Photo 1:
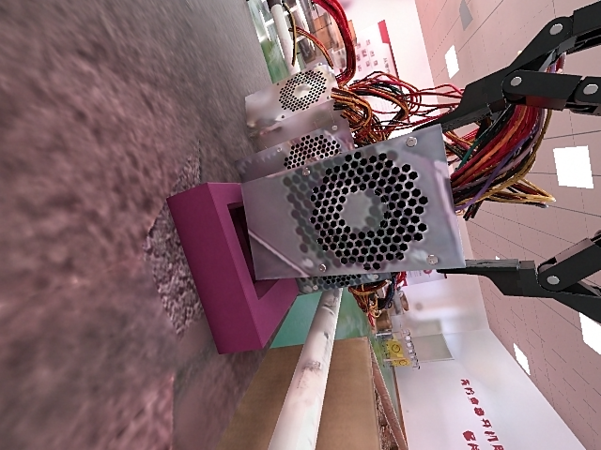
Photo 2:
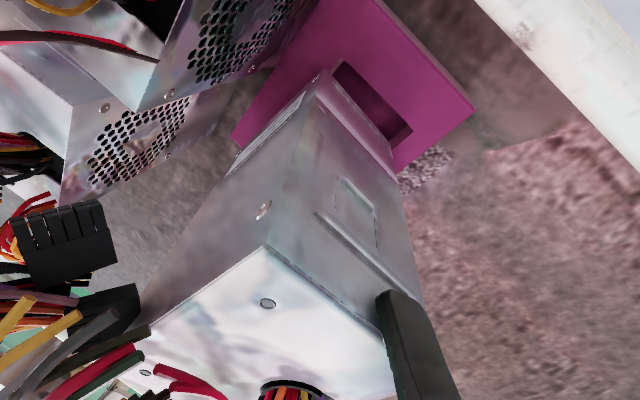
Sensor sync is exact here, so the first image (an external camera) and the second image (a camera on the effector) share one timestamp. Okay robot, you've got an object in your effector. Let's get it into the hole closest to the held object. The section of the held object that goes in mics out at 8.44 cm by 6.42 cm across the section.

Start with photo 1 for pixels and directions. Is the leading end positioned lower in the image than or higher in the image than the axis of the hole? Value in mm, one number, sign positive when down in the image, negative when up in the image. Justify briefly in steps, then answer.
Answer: Leading end at (269, 229), hole at (259, 244)
Gap along the axis ≈ 10.8 mm
Pushed straight in, it lands at (259, 231)
Its miss has a component of 11.7 px up in the image
Scale that way ≈ 1.03 px/mm
Offset = 11.7 / 1.03 = 11.4 mm
Answer: -11.4
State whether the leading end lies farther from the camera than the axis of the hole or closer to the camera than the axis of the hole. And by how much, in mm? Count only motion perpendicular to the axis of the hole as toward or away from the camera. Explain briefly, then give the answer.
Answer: Photo 1: leading end at (269, 229), hole at (259, 244)
Photo 2: leading end at (311, 146), hole at (334, 139)
Let g be the gap along the axis, d the offset away from photo 1's camera, and s the offset downward in photo 1
s ≈ -11.3 mm
In photo 1 it looks 13.0 mm out along the axis: 0.89 g + 0.46 d + 0.01 s = 13.0
In photo 2 it looks -10.0 mm across the axis (right is positive): -0.98 d + 0.21 s = -10.0
Solving: g = 10.7 mm, d = 7.8 mm
Answer: 7.8 mm farther
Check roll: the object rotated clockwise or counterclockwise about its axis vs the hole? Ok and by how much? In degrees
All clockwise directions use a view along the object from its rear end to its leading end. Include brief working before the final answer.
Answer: Across its leading end, its midline runs from (262, 186) to (276, 271)
Matched to the hole, that would run from (259, 186) to (279, 269)
So it's rolled about 7° clockwise
Answer: 7° clockwise
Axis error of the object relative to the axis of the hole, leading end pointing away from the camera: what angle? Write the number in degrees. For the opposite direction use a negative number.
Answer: 11
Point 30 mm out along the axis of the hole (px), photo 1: (287, 236)
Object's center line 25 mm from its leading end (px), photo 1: (291, 225)
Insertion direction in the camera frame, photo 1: [-0.92, 0.26, 0.29]
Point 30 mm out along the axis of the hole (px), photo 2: (322, 156)
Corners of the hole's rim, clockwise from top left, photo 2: (341, 56), (414, 130), (330, 203), (268, 147)
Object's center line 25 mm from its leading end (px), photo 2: (307, 164)
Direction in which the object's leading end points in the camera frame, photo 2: [0.09, -0.58, 0.81]
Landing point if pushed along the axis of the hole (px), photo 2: (316, 141)
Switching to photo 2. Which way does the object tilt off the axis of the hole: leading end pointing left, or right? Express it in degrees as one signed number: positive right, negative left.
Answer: -12
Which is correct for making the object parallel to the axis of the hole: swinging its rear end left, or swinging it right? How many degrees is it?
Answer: 12° left
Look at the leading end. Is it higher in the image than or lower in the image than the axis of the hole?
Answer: Lower
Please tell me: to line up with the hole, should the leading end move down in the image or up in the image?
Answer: Up
